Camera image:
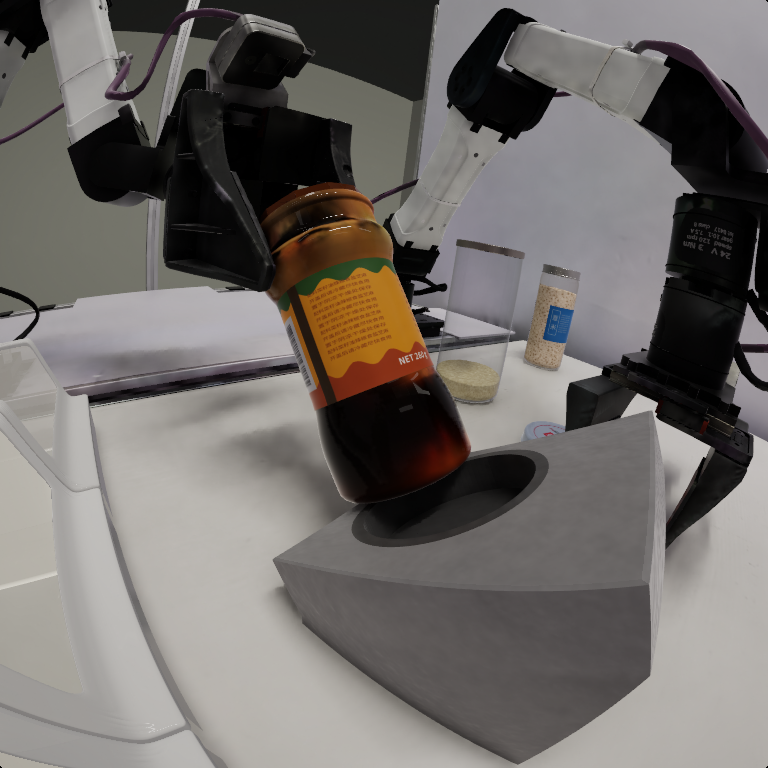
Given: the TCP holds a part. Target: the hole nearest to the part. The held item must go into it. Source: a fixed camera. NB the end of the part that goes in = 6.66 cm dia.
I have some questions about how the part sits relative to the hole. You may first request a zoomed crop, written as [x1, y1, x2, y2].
[260, 170, 710, 620]
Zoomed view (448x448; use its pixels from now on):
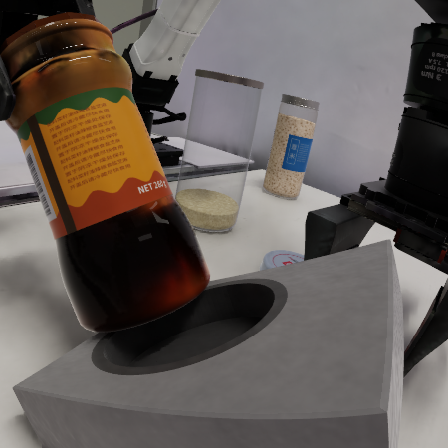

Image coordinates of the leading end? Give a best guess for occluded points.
[147, 305]

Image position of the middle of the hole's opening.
[187, 320]

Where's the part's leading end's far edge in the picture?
[145, 292]

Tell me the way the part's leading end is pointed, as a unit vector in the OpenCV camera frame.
[0.36, 0.93, -0.02]

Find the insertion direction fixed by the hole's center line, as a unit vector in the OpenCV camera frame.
[0.35, 0.94, 0.00]

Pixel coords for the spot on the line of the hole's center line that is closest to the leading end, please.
[185, 316]

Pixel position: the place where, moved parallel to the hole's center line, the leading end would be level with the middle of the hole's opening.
[148, 308]

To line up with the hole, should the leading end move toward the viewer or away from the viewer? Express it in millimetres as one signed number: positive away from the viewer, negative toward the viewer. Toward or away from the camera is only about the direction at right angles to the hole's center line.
-36

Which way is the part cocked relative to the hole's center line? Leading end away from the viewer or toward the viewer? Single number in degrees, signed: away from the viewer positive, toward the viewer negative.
-1

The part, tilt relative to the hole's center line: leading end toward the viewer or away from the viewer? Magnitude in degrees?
Toward, 1°

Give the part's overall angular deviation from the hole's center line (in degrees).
1°
